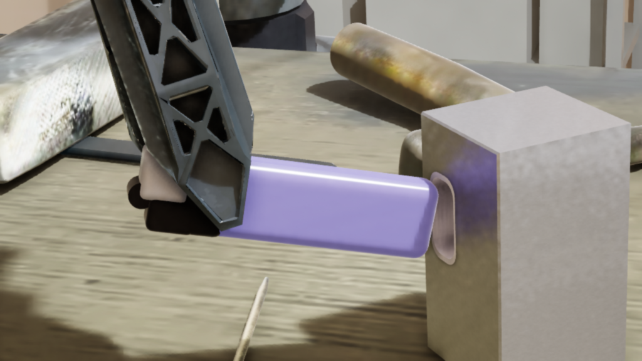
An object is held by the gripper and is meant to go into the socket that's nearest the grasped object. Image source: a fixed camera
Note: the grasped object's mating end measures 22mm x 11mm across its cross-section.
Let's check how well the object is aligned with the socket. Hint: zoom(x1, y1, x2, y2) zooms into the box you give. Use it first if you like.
zoom(220, 61, 520, 361)
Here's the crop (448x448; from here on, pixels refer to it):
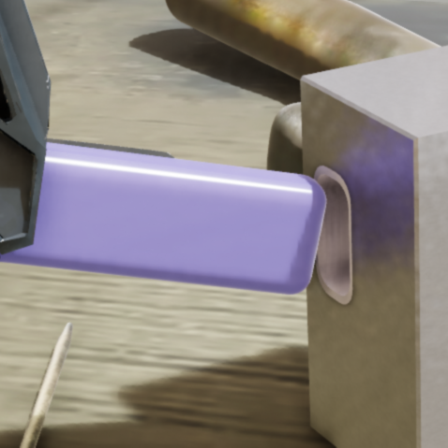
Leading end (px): [316, 237]
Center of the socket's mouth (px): [333, 235]
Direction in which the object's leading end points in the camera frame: [0.97, 0.12, 0.21]
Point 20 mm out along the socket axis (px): [237, 258]
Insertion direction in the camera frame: [0.90, -0.20, 0.39]
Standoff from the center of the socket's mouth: 4 mm
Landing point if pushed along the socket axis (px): [334, 232]
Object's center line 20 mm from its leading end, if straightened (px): [219, 260]
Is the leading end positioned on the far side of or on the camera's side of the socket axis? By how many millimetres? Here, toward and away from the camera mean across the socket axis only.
1 mm to the camera's side
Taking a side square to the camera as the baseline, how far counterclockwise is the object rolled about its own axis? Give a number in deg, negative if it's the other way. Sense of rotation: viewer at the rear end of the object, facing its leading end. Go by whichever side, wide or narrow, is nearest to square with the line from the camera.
-16
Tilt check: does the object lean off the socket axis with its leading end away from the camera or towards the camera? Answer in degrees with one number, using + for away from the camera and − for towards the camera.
-9
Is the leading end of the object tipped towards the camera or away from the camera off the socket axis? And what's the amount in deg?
9° towards
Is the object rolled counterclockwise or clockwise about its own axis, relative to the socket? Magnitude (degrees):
2° counterclockwise
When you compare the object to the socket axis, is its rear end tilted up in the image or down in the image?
Up
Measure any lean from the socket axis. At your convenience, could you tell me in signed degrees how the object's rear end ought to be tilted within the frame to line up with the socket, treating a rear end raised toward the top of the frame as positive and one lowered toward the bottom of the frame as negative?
-20°
